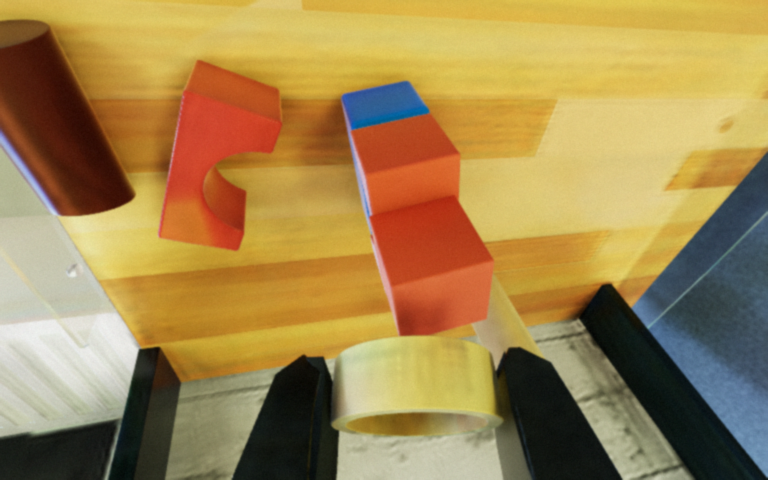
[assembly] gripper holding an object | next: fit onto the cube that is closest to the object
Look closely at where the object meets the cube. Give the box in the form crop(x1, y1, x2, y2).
crop(190, 90, 580, 480)
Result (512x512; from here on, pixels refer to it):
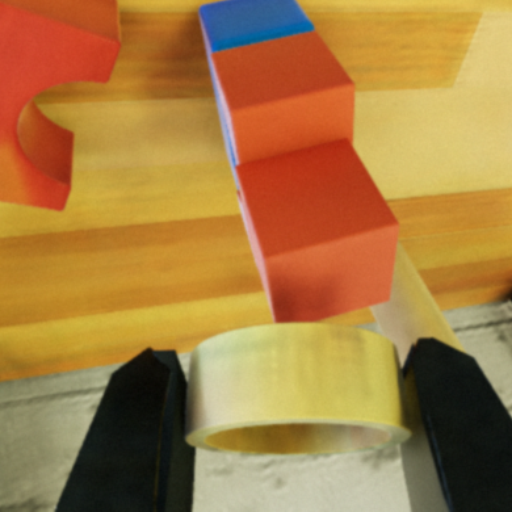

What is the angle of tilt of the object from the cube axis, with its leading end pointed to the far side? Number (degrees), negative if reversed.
-8

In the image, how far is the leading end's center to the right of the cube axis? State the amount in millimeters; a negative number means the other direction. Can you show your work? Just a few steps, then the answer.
Leading end at [292, 358], cube at [334, 284]
Gap along the axis ≈ 14.4 mm
Pushed straight on, it lands at [274, 299]
Its miss has a component of 62.0 px left
Scale that way ≈ 4.5 px/mm
Offset = 62.0 / 4.5 = 13.8 mm
=> -13.8

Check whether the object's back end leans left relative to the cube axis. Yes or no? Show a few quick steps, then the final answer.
Leading end at [292, 358]
10 mm back along its center line: [295, 412]
If it were straight, that would be at [308, 407]
The difference has a component of 14.1 px left
At about 5.35 px/mm, that's 14.1 / 5.35 = 2.6 mm
Its back end leans asin(2.6 / 10) = 15° that way, so its leading end points right
=> Yes

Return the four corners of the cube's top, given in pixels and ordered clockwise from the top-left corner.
[263, 260], [402, 223], [391, 302], [277, 334]

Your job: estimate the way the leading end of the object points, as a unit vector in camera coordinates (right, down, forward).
[-0.01, -0.82, 0.58]

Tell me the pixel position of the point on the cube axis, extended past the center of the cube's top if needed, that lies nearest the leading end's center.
[359, 340]
